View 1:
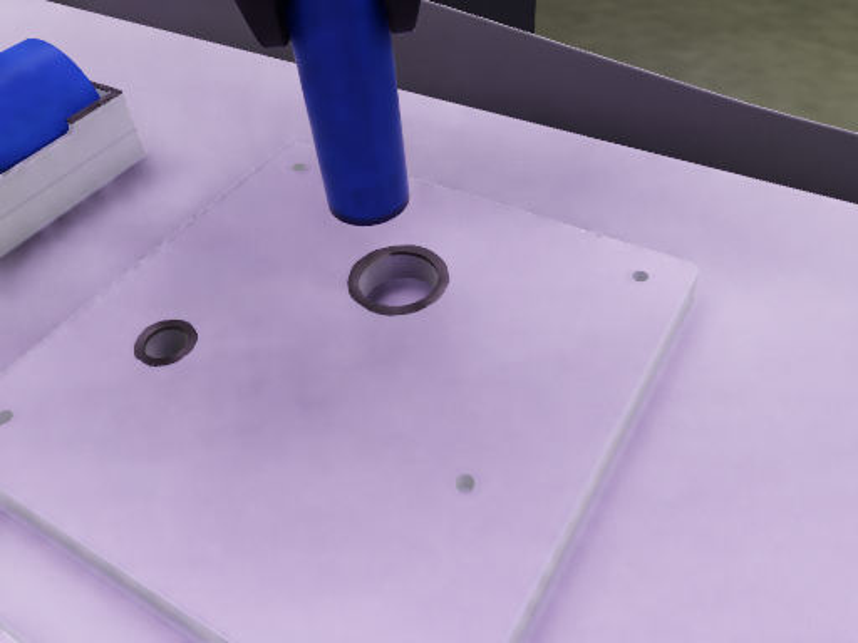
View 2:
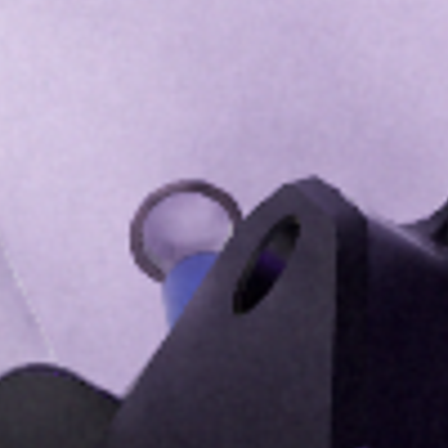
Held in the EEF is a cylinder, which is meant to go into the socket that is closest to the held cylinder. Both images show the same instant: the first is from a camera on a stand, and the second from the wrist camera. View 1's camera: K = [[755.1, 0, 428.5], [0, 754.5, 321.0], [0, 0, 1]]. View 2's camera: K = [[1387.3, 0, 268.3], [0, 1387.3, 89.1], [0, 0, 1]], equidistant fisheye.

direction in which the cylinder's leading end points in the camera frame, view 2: [-0.15, -0.19, 0.97]
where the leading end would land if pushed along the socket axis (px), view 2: (200, 254)
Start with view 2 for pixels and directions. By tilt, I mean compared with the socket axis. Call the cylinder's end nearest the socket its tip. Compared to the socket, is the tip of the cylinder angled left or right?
Left.
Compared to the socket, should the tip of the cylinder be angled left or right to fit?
Right.
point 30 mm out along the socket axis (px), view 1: (383, 158)
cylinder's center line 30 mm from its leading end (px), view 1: (346, 62)
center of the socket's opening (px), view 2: (187, 236)
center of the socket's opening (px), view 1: (398, 277)
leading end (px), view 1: (369, 200)
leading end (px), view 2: (206, 293)
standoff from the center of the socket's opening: 19.7 mm
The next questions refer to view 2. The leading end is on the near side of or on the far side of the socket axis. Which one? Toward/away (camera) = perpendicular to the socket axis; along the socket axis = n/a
far side
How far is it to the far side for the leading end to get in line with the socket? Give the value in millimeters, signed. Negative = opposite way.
-3.9
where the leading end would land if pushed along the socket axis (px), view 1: (379, 274)
